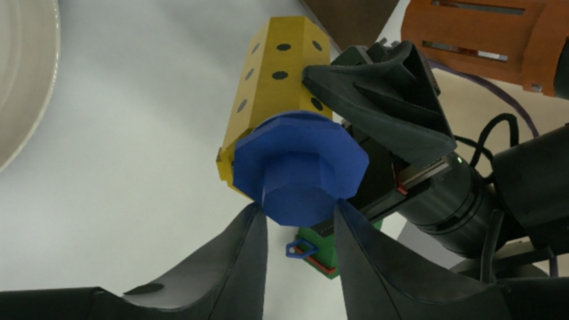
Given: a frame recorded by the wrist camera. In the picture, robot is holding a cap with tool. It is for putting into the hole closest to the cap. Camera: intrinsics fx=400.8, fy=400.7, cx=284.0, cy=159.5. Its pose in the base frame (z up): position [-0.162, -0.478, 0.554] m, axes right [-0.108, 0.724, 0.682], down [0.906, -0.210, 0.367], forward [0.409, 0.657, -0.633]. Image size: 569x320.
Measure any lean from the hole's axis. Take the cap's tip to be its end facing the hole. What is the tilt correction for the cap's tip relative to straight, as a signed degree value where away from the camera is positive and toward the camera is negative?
+4.7°

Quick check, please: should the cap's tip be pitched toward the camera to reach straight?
No

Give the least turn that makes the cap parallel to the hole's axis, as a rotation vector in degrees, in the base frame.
[4, -2, -4]

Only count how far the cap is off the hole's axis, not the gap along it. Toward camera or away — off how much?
18.3 mm toward the camera.

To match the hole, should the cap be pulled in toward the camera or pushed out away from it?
Pushed out

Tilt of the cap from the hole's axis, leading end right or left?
left

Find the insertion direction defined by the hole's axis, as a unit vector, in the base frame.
[-0.33, 0.67, -0.67]

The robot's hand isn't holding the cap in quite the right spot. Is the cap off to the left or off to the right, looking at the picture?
It's off to the right.

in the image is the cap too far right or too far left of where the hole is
too far right

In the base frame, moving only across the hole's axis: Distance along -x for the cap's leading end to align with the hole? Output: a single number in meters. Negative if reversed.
-0.0175

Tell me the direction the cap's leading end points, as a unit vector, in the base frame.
[-0.40, 0.60, -0.69]
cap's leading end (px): (297, 144)
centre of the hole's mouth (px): (278, 171)
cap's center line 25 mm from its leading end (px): (299, 197)
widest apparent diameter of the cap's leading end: 95 px
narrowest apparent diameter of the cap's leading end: 66 px
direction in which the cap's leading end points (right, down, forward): [0.00, -0.75, 0.67]
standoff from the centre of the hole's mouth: 0.0031 m
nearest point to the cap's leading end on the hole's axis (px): (277, 176)
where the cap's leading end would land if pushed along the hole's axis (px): (298, 139)
